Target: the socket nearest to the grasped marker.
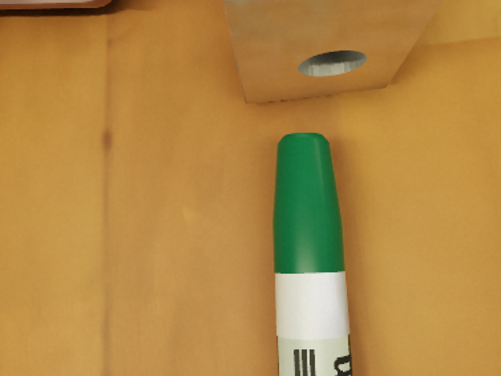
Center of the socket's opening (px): (332, 64)
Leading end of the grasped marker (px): (303, 136)
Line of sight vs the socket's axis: 70.3 degrees
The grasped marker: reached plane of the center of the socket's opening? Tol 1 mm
No
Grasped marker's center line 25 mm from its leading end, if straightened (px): (316, 233)
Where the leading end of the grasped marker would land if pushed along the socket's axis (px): (294, 75)
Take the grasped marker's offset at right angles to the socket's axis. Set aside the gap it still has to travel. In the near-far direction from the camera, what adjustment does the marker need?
Move it nearer the camera.
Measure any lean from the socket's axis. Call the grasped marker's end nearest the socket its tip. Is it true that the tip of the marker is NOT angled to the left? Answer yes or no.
yes
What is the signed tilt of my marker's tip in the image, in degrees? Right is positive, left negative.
5.8°
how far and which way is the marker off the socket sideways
10.5 mm left
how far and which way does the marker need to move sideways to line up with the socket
10.5 mm right
